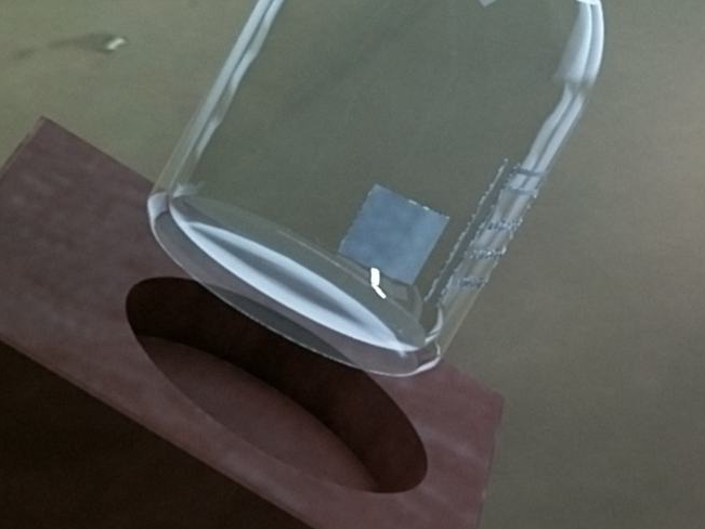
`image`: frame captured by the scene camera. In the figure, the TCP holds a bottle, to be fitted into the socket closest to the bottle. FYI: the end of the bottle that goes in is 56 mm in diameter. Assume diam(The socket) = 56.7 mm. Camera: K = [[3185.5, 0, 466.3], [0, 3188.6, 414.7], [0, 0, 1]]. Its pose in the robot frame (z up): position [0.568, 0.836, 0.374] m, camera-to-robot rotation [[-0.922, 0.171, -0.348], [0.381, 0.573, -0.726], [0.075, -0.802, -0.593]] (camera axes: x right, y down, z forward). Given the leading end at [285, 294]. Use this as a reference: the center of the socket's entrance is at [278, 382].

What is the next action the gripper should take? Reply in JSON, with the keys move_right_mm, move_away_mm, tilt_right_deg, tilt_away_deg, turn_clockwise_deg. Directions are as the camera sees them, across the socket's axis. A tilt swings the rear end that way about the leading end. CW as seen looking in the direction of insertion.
{"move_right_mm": 6.9, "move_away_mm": -22.7, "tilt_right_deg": 3, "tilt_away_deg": -6, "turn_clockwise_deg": 0}

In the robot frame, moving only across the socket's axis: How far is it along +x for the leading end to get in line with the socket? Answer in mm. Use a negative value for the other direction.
6.7

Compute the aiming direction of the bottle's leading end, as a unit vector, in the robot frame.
[0.51, 0.12, -0.85]

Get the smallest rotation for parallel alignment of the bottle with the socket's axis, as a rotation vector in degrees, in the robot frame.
[-6, 1, -3]

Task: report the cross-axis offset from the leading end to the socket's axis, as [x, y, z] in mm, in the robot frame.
[6.7, 22.4, 3.8]
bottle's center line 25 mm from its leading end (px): [357, 168]
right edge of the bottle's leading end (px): [422, 373]
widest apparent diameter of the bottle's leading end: 316 px
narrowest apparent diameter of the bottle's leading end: 75 px
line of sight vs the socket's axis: 69°
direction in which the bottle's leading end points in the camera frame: [-0.49, 0.84, 0.24]
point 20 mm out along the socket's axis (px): [341, 284]
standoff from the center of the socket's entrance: 5.2 mm
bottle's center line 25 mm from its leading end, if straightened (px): [361, 175]
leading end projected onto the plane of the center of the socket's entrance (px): [270, 319]
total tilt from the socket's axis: 7°
